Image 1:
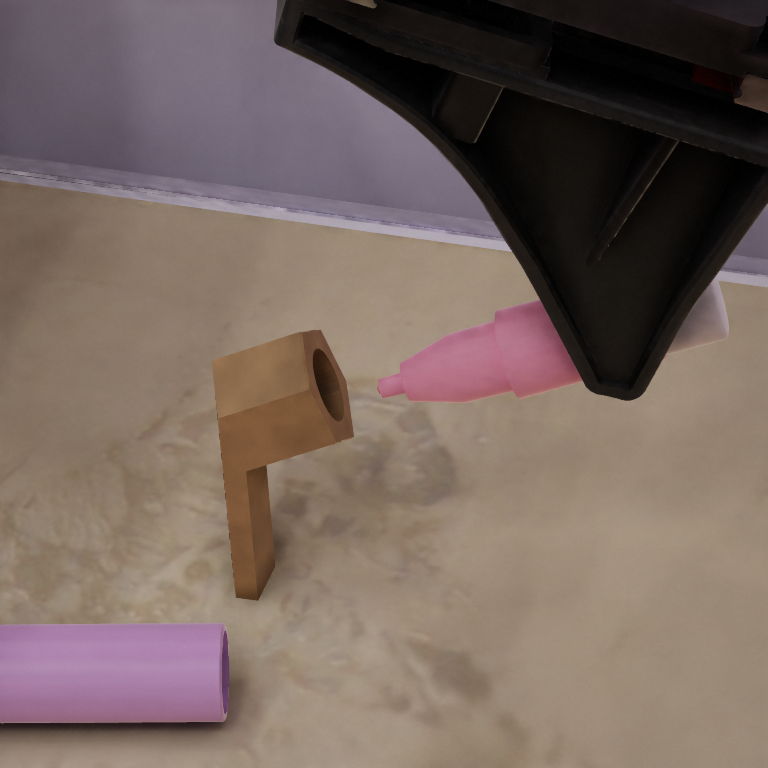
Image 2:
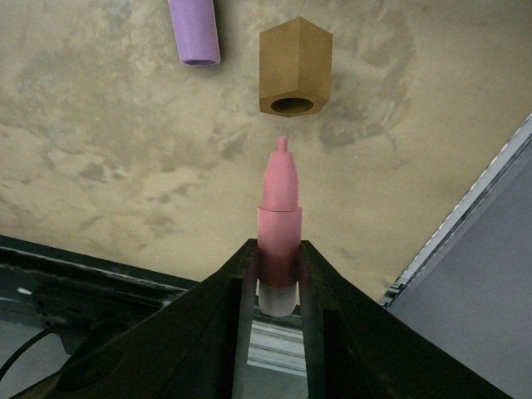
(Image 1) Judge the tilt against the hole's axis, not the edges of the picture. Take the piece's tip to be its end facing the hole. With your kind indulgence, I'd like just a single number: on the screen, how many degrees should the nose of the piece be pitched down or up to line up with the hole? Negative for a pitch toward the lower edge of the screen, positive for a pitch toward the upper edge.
-2.5°
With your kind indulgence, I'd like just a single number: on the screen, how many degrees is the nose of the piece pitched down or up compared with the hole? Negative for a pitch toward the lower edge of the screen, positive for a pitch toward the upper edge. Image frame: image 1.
+2.5°
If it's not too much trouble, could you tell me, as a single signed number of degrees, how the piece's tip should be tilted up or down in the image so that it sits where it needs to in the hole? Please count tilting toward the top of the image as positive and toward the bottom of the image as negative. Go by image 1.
-2.5°
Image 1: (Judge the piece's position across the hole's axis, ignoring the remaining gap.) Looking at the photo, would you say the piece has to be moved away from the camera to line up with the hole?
Yes
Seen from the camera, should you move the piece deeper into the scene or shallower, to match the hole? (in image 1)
Deeper
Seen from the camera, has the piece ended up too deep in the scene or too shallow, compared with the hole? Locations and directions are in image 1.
Too shallow
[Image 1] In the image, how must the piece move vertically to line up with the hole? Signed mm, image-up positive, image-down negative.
+4.3 mm
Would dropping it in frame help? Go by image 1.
No
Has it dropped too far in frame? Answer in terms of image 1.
Yes
